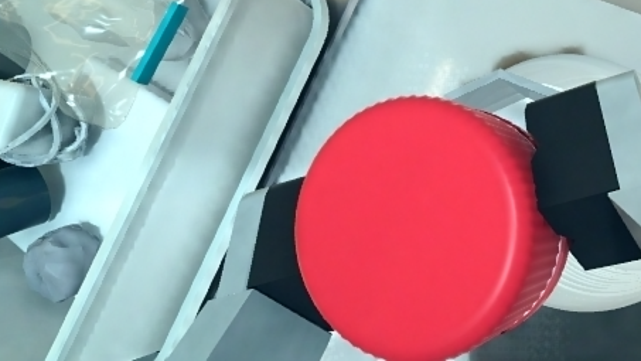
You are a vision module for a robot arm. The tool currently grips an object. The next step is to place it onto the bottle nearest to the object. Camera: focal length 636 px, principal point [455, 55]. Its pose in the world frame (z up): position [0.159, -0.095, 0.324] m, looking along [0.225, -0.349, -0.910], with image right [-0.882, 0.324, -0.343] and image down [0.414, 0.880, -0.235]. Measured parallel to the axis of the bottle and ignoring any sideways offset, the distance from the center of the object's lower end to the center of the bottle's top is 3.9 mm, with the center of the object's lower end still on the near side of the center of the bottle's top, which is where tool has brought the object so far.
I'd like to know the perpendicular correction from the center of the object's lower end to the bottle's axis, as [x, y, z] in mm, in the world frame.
[-7.5, -7.8, 0.0]

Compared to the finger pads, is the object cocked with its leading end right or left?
Left

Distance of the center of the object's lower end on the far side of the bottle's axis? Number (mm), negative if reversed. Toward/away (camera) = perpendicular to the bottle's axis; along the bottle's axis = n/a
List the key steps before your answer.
Leading end at [463, 219], bottle at [498, 153]
Gap along the axis ≈ 3.9 mm
Pushed straight on, it lands at [471, 219]
Its miss has a component of 17.1 px away from the camera
Scale that way ≈ 6.31 px/mm
Offset = 17.1 / 6.31 = 2.7 mm
So: 2.7

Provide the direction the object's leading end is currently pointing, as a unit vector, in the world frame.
[-0.01, -0.02, -1.00]

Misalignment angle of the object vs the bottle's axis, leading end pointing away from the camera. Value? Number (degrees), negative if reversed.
0
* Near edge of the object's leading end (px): [571, 239]
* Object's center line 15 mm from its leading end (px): [422, 222]
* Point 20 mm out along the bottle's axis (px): [453, 137]
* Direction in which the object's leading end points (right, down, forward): [0.34, 0.21, 0.91]
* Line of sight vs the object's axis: 19°
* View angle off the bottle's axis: 17°
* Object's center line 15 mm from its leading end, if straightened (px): [423, 220]
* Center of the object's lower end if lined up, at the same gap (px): [491, 150]
